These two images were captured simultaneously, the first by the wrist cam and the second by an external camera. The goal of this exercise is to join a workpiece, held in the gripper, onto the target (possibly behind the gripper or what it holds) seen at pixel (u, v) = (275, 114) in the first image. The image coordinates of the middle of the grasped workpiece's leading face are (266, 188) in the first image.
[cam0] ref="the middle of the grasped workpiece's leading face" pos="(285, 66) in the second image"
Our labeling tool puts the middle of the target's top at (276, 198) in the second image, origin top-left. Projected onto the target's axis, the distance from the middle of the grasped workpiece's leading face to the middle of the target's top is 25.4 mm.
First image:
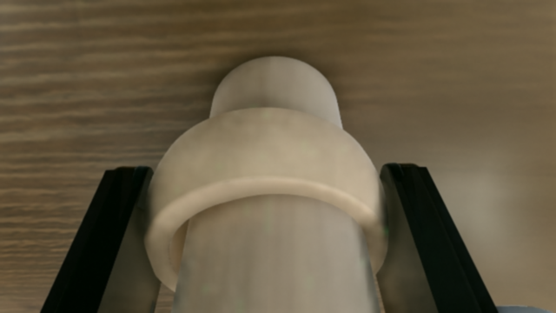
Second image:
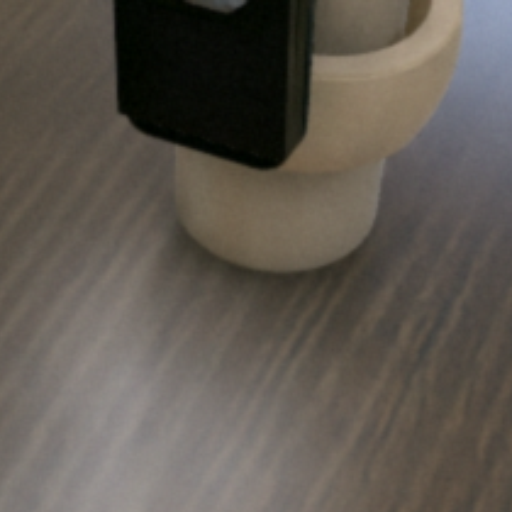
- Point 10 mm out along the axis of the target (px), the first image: (275, 139)
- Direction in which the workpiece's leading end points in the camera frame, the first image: [-0.02, -0.70, 0.71]
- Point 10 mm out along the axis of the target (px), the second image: (280, 146)
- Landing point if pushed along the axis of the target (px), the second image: (273, 206)
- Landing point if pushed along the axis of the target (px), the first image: (267, 115)

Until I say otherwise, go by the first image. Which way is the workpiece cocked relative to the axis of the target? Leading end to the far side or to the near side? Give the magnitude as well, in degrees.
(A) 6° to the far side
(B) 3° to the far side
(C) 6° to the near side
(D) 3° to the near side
C

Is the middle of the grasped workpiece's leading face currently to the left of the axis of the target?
Yes

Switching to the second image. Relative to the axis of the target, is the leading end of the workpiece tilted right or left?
Left

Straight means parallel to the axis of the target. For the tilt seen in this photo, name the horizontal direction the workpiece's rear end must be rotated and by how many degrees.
Left, 6°

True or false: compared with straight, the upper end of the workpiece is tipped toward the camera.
True

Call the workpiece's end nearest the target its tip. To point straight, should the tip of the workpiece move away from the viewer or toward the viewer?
toward
